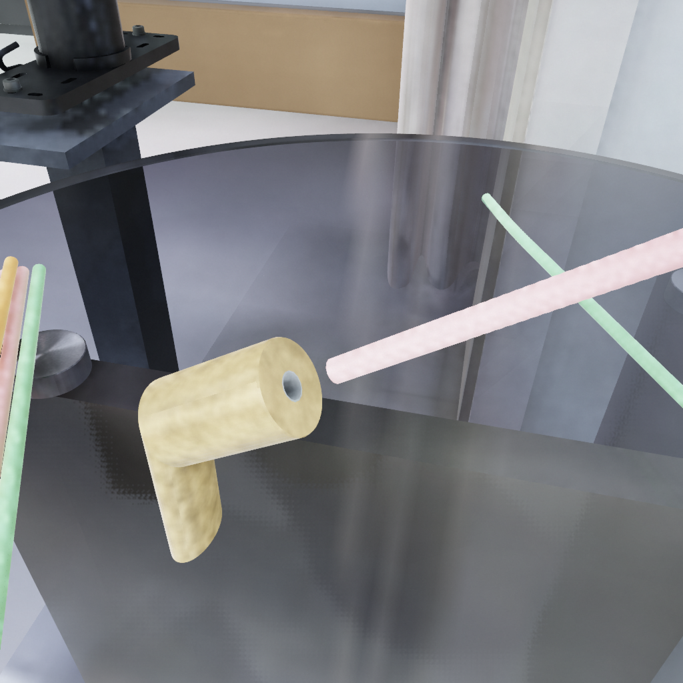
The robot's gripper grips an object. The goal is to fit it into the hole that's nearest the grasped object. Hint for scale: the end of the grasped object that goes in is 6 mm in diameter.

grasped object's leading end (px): (334, 371)
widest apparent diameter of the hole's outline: 29 px
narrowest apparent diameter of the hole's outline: 16 px
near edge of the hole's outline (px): (284, 388)
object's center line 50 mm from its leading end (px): (551, 294)
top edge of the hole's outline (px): (288, 372)
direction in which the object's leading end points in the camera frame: [-0.79, 0.30, 0.54]
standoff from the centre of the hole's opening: 12 mm
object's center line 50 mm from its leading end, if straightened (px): (558, 303)
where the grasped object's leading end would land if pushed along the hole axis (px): (290, 384)
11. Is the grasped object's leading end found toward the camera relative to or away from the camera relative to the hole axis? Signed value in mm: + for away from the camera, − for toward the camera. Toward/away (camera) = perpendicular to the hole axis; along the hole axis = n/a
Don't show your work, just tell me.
0
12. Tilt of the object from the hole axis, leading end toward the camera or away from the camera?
away
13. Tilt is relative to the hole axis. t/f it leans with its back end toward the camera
true
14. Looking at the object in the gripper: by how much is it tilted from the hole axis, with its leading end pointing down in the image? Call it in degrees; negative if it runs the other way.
2
